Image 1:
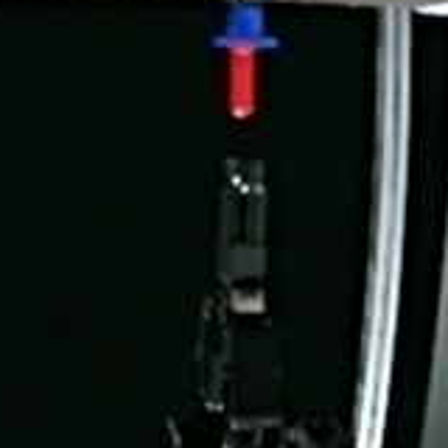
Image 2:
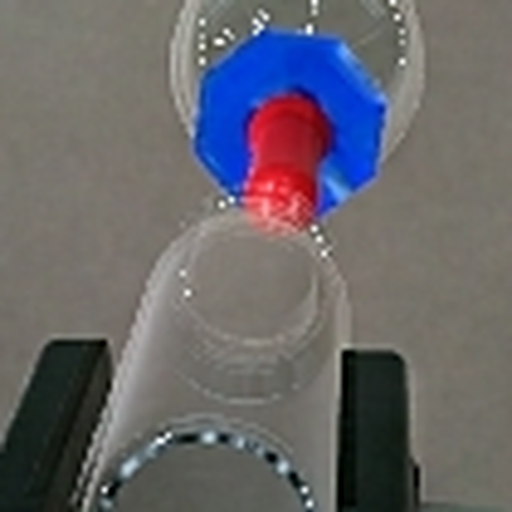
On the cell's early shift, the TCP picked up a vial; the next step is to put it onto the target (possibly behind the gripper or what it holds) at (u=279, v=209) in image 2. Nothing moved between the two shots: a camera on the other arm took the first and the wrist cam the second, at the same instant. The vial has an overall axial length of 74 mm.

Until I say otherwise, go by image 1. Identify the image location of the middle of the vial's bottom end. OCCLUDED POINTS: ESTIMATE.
[244, 159]
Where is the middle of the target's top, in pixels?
[241, 115]
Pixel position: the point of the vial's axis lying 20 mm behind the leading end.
[243, 192]
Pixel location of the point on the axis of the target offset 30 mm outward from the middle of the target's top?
[240, 164]
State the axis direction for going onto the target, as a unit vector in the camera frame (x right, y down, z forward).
[0.01, -0.99, -0.11]
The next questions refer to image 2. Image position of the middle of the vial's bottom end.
[255, 258]
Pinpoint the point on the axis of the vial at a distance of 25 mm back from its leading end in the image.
[242, 333]
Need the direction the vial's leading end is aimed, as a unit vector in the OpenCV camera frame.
[0.02, -0.20, 0.98]
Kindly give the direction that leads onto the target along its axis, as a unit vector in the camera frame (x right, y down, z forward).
[0.02, -0.20, 0.98]
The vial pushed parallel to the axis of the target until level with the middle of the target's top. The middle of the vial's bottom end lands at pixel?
[266, 196]
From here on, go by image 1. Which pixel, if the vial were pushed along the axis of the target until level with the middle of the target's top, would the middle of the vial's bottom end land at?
[246, 115]
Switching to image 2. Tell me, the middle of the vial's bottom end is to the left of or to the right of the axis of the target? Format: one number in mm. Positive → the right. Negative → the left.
-2.5
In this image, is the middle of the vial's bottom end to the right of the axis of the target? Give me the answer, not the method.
No
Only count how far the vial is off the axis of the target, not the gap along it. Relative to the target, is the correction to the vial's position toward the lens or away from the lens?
Away from the lens
